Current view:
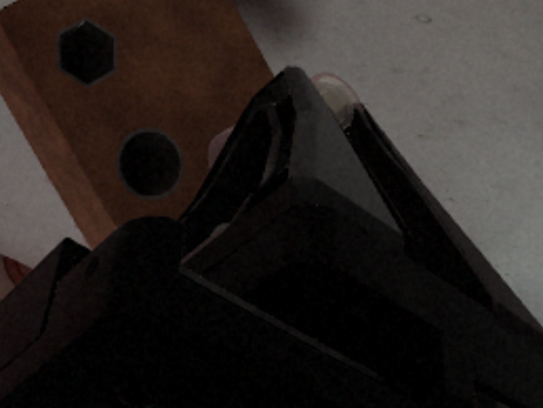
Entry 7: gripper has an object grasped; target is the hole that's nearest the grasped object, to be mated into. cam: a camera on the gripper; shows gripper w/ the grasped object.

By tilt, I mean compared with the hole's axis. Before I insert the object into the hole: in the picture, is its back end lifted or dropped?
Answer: Lifted

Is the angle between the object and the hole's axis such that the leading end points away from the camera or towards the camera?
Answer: towards

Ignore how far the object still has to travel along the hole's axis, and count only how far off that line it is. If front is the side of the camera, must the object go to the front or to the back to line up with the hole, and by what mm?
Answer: To the front, 7 mm.

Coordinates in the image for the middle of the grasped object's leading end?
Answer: [234, 162]

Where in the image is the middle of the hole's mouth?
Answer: [150, 163]

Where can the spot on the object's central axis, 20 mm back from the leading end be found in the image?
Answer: [287, 133]

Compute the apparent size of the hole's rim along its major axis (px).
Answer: 65

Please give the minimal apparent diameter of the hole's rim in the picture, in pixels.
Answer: 59

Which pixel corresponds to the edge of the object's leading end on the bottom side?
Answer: [246, 192]

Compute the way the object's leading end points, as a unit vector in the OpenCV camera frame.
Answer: [-0.65, 0.31, 0.70]

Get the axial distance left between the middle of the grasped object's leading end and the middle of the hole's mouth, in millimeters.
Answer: 31

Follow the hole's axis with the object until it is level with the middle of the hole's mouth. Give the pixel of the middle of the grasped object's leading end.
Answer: [180, 176]
